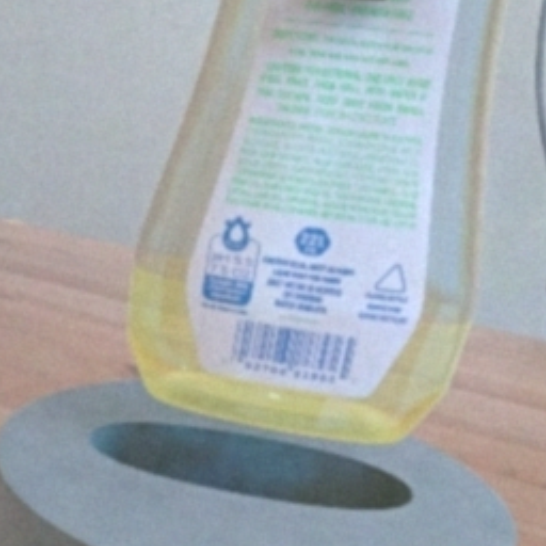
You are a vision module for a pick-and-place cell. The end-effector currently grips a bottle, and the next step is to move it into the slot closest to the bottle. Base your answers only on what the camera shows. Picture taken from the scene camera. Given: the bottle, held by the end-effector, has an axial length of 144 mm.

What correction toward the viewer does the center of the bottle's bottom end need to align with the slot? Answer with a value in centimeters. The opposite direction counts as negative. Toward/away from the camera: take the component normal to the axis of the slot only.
0.57
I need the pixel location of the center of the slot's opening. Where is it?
(246,462)
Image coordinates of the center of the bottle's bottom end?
(272,405)
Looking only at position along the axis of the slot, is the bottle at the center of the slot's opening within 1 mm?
No
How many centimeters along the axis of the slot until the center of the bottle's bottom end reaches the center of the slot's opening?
1.36 cm
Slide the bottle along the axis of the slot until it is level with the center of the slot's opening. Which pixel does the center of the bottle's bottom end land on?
(262,456)
